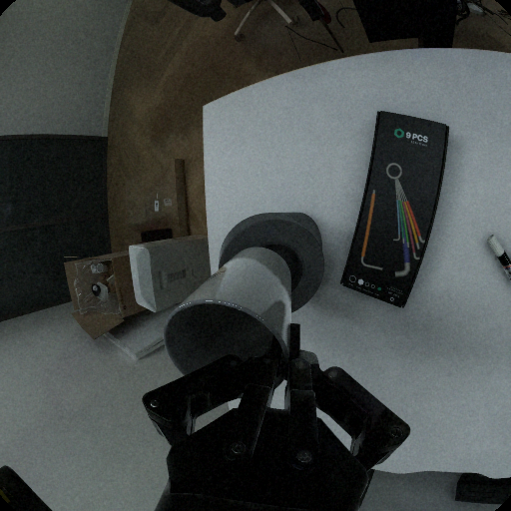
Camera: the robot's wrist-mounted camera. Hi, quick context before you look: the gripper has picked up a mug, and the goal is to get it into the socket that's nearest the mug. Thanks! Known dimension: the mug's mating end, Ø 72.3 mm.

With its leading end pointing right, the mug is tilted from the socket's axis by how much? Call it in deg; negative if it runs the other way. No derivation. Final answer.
+16

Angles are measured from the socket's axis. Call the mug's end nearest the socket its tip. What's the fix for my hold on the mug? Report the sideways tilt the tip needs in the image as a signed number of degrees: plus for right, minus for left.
-16°

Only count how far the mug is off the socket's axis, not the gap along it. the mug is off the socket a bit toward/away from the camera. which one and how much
toward, 13.8 mm

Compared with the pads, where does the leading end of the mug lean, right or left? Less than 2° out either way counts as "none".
none

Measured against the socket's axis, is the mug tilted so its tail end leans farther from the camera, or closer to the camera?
closer

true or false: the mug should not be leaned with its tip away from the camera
true

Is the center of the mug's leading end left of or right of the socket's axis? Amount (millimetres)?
17.4 mm left
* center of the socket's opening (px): (273, 273)
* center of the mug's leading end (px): (258, 277)
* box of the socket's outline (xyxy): [242, 244, 302, 299]
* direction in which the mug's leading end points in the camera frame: [0.19, -0.32, 0.93]

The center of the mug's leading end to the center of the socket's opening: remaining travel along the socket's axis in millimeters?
Hard to tell at this size: about 1 to 31 mm. A closer look would help.
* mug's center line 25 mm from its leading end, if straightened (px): (262, 288)
